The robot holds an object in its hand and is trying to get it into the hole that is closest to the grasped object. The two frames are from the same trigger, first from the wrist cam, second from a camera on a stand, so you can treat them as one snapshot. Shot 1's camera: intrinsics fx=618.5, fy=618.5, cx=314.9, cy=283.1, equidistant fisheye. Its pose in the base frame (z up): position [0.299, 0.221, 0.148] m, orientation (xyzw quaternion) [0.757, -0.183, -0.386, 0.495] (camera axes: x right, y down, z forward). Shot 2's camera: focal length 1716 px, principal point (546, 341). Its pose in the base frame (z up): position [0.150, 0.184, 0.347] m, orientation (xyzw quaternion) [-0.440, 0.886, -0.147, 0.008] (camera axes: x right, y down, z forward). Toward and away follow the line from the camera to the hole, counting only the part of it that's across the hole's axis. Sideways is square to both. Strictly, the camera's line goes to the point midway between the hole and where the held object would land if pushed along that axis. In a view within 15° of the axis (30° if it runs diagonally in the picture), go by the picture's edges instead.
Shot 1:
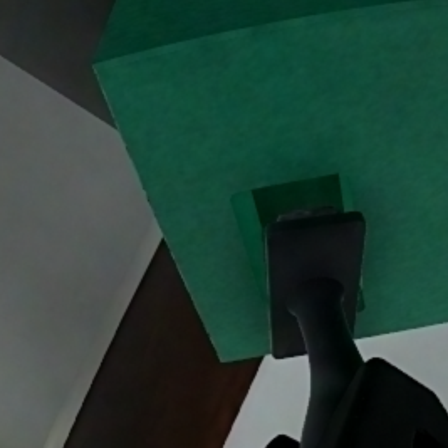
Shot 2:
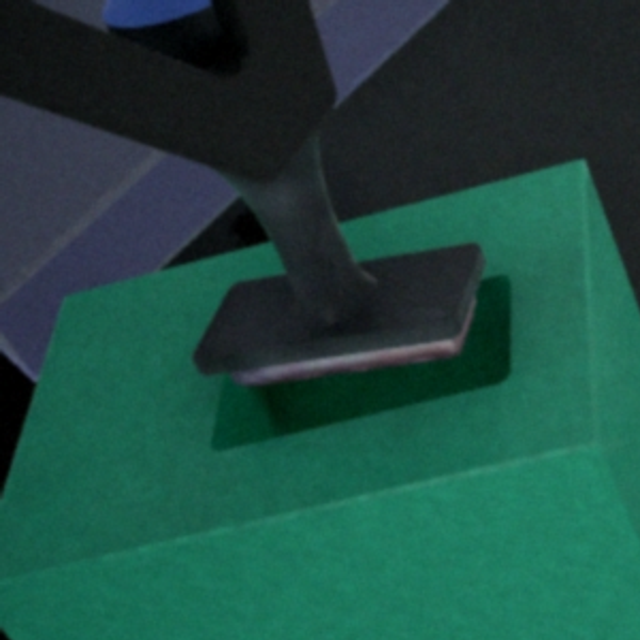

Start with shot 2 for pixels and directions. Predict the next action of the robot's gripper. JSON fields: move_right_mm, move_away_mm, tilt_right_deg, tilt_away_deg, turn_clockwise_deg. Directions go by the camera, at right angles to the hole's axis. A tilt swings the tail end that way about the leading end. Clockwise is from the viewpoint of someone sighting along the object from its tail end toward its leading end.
{"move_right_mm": -0.2, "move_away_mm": 0.0, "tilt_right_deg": -2, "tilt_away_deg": -6, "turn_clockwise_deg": -9}
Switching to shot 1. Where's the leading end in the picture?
(306, 267)
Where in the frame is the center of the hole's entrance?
(304, 259)
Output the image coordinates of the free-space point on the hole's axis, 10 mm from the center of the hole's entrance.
(310, 295)
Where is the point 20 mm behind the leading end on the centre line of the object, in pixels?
(329, 343)
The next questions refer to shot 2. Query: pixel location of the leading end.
(357, 349)
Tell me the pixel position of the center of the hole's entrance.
(362, 361)
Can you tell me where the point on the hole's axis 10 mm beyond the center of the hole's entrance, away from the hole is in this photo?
(335, 308)
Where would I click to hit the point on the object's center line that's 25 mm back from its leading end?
(289, 197)
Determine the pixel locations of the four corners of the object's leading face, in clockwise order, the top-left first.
(263, 338), (480, 305), (461, 360), (235, 392)
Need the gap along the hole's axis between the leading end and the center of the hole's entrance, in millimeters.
2.3
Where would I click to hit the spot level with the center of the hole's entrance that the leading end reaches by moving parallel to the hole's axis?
(363, 360)
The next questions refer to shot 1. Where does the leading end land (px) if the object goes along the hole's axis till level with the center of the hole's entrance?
(305, 260)
